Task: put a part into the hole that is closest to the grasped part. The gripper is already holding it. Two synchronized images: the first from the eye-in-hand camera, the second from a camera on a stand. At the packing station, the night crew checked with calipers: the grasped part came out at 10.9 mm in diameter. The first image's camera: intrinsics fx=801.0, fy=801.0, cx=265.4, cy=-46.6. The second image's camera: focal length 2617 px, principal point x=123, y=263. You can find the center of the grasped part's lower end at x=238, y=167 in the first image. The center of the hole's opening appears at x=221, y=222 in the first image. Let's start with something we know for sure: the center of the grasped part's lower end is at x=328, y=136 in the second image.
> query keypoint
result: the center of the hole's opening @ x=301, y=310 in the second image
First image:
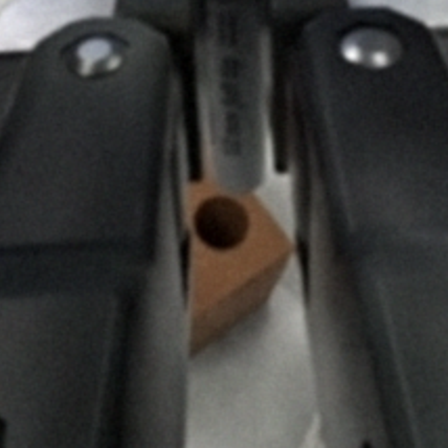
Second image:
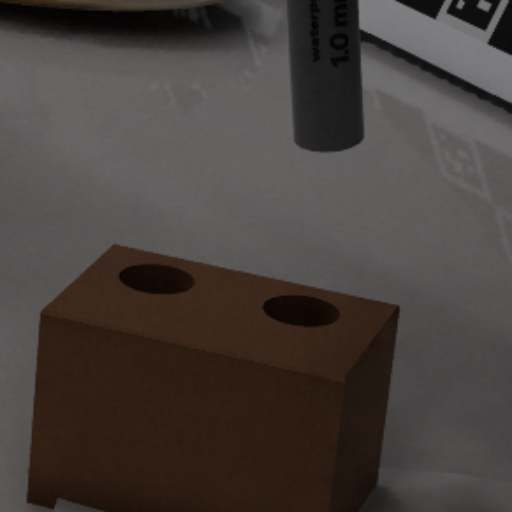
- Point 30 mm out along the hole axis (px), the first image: x=246, y=153
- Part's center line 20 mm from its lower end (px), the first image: x=236, y=109
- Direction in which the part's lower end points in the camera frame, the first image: [-0.01, 0.69, 0.72]
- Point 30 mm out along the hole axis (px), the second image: x=321, y=134
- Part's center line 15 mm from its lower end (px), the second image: x=324, y=47
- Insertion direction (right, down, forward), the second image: [-0.08, 0.92, 0.38]
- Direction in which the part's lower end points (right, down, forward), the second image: [0.08, 0.88, 0.48]
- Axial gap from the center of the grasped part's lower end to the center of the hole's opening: 31 mm
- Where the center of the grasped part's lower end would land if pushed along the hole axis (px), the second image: x=307, y=321
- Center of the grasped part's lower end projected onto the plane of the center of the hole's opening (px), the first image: x=213, y=239
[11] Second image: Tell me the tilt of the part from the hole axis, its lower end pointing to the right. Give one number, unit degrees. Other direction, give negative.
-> 9
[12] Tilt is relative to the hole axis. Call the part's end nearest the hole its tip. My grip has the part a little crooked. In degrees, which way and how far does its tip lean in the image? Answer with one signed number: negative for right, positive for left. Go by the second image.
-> -9°
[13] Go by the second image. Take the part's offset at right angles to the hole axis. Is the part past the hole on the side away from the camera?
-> No
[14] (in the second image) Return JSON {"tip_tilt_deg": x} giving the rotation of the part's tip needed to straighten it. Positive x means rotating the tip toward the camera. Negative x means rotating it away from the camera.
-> {"tip_tilt_deg": 7}
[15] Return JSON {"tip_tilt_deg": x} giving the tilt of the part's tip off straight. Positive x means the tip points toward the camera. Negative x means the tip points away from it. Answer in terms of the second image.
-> {"tip_tilt_deg": -7}
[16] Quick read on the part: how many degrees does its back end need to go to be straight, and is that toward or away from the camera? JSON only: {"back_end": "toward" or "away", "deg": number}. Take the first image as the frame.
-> {"back_end": "away", "deg": 3}
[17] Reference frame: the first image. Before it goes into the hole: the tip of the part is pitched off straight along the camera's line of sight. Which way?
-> Away from the lens
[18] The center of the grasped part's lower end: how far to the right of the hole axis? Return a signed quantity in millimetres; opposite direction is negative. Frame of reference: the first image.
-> 0
